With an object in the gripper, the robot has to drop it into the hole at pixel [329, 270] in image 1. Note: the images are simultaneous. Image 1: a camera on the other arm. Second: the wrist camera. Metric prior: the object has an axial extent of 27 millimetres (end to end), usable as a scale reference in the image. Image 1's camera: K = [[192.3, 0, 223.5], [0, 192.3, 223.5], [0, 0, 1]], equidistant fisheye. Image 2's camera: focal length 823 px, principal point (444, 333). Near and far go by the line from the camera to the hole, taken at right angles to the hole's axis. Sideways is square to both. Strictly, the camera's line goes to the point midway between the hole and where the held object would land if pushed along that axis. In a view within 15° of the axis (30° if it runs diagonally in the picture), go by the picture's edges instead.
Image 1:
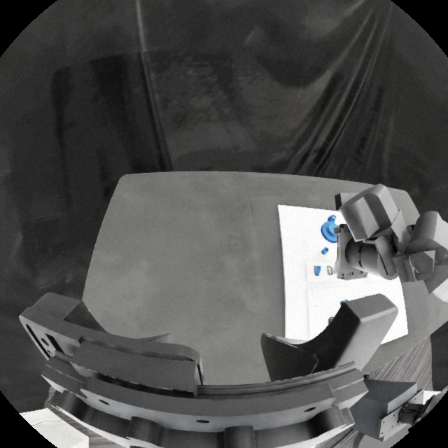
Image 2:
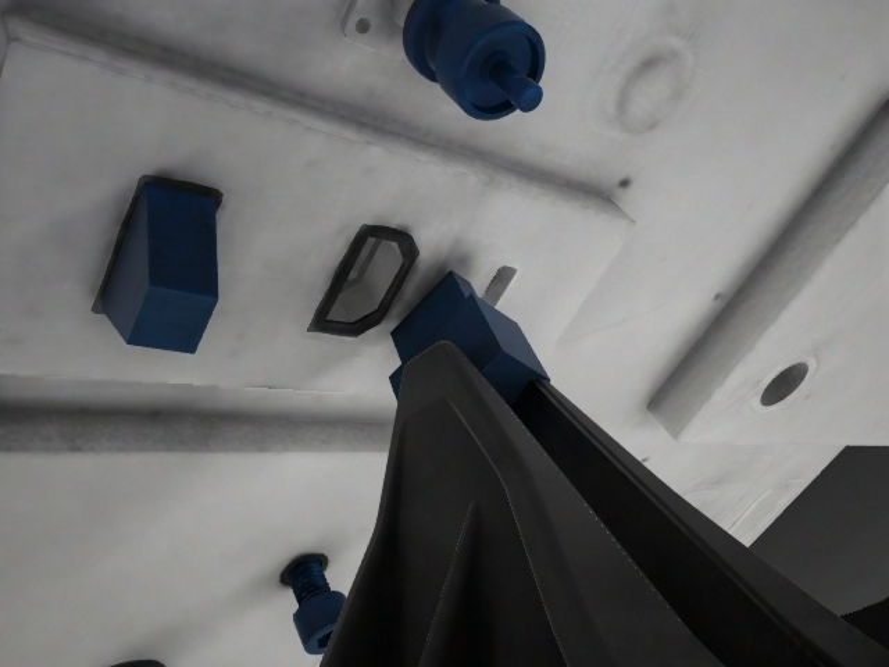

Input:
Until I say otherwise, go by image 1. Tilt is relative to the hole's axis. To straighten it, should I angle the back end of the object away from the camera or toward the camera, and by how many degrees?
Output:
Away from the camera, 11 degrees
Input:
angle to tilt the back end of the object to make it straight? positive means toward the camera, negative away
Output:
-11°
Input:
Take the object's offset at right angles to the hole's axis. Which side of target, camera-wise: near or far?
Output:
Far.
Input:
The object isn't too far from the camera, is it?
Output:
Yes, it is.
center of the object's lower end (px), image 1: (335, 270)
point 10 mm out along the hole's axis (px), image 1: (332, 269)
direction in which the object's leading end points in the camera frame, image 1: [0.18, 0.54, 0.82]
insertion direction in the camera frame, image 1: [-0.03, 0.54, 0.84]
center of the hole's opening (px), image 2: (369, 283)
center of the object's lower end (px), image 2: (435, 311)
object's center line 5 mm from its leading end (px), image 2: (442, 327)
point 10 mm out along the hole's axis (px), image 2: (393, 319)
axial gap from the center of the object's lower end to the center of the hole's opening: 4 mm
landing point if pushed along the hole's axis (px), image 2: (425, 298)
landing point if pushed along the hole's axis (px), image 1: (334, 270)
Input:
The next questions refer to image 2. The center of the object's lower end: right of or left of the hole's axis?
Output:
right
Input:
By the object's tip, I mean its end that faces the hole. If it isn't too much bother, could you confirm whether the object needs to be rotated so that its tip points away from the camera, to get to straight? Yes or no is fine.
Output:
No
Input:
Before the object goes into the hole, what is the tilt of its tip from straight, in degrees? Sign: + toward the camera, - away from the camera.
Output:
-10°
